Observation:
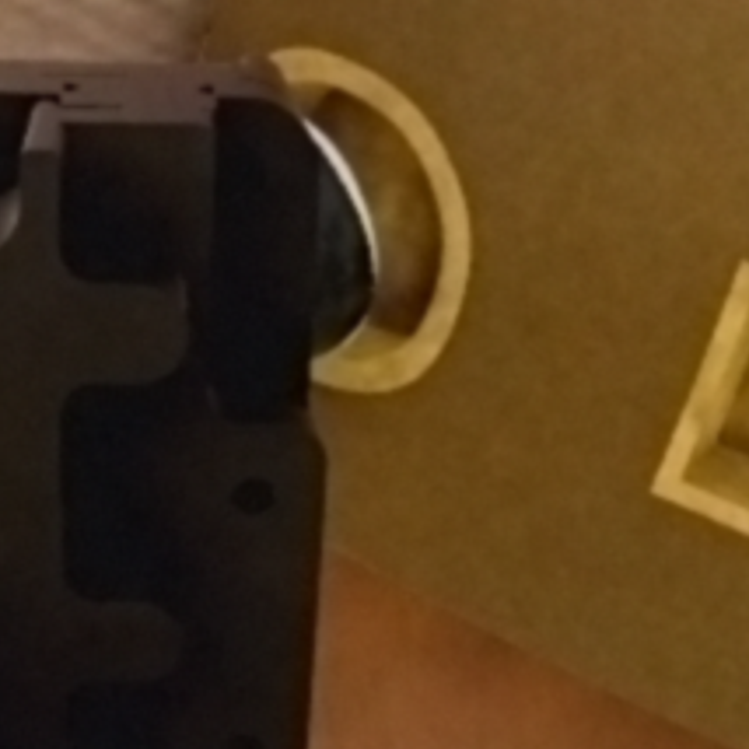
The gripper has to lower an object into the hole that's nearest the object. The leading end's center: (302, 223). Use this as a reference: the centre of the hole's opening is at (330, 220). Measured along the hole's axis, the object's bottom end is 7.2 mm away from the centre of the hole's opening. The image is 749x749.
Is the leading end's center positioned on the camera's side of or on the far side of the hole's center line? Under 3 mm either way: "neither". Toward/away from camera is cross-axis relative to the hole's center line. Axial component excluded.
neither

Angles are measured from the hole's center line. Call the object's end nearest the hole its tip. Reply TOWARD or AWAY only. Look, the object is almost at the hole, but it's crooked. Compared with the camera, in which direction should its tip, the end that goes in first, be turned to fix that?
AWAY

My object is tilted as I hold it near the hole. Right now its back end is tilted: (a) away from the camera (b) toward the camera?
a
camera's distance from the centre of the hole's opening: 19.6 cm
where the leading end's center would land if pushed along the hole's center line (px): (328, 218)
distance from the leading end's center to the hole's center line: 0.04 cm
